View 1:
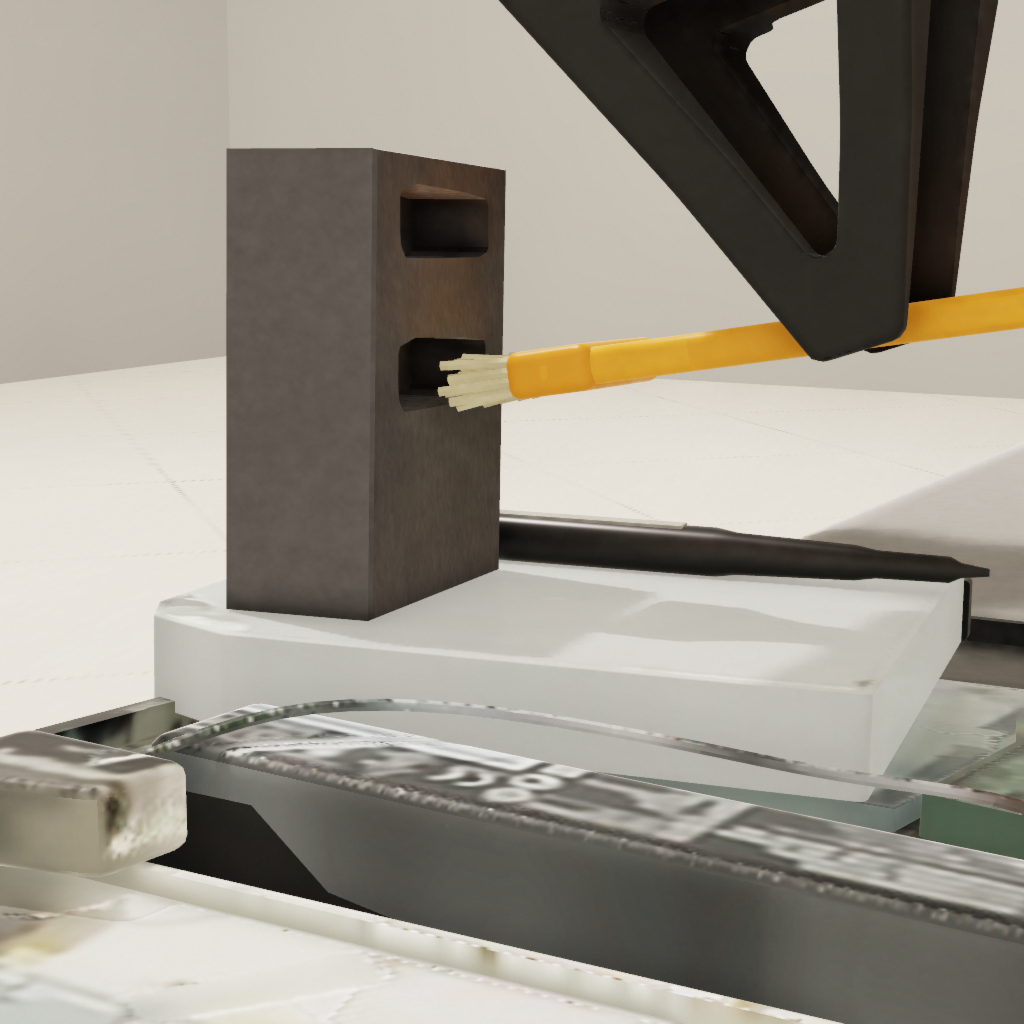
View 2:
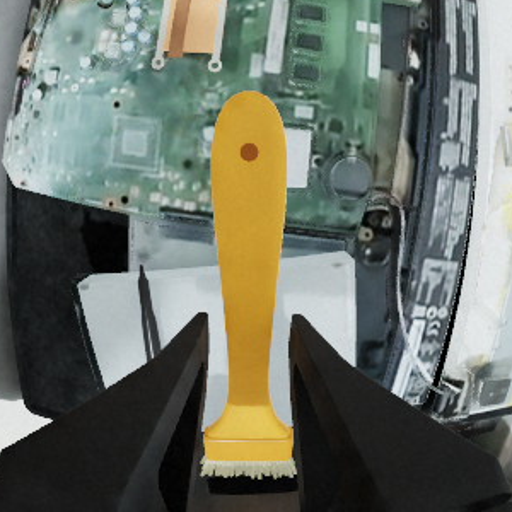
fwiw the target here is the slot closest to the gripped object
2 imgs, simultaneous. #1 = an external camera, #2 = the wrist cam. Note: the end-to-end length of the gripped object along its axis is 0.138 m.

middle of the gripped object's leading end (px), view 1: (485, 380)
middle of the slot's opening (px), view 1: (444, 370)
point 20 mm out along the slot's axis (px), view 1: (555, 375)
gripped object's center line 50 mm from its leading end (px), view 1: (763, 342)
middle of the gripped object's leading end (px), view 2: (248, 471)
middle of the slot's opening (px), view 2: (255, 484)
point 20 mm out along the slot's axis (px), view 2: (251, 450)
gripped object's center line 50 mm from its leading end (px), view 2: (249, 384)
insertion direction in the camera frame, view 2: [0.10, 0.99, 0.04]
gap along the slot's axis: 0.007 m
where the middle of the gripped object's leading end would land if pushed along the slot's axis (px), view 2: (250, 482)
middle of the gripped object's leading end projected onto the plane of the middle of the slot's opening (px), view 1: (449, 379)
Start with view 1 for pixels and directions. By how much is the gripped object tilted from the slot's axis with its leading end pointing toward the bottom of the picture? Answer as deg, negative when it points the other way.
9
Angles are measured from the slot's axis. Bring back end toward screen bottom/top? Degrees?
Toward screen bottom, 9°
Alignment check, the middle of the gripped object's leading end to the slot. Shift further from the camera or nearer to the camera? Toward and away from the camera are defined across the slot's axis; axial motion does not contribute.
nearer
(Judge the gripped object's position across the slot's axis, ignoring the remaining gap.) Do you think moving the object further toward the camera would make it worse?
No
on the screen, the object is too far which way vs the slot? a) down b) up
a
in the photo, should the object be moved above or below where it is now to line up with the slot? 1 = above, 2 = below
1
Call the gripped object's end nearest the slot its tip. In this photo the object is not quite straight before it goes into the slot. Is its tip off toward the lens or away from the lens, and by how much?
Away from the lens, 6°
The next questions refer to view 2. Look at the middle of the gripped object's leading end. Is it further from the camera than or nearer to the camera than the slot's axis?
further
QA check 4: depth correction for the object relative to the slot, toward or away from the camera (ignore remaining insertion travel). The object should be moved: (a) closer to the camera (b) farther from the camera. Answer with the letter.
a
